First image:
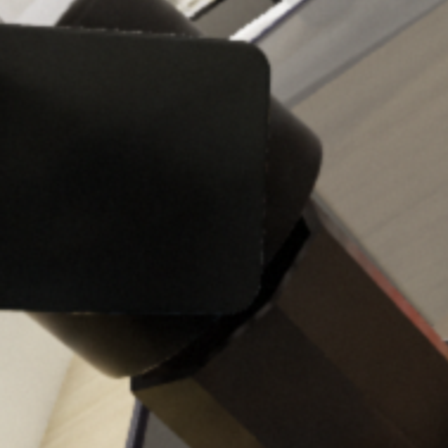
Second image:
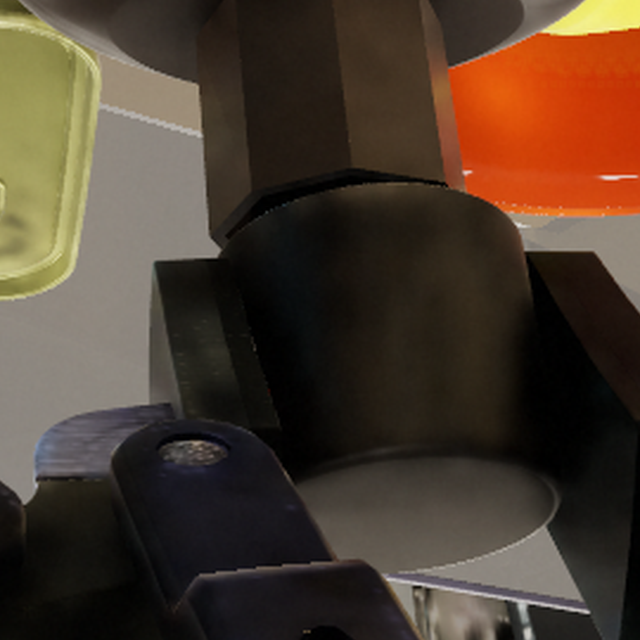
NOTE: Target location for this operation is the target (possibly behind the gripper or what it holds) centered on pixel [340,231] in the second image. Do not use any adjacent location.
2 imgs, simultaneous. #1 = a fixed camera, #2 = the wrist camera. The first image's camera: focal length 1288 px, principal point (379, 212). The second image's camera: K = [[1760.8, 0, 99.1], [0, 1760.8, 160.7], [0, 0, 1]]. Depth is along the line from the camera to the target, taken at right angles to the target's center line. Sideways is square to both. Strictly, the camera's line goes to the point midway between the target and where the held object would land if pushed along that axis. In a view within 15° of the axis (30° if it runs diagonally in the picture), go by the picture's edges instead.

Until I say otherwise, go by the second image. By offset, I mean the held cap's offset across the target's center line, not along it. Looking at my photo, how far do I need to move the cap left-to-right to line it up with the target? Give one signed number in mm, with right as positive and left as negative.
-2.0 mm
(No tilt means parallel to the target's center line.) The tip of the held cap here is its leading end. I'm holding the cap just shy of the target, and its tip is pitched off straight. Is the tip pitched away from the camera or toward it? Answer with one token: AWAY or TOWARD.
AWAY
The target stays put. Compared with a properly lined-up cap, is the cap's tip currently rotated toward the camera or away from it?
The tip is rotated 4° away from the camera.
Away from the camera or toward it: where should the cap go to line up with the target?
Toward it
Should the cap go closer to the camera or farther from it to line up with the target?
Closer
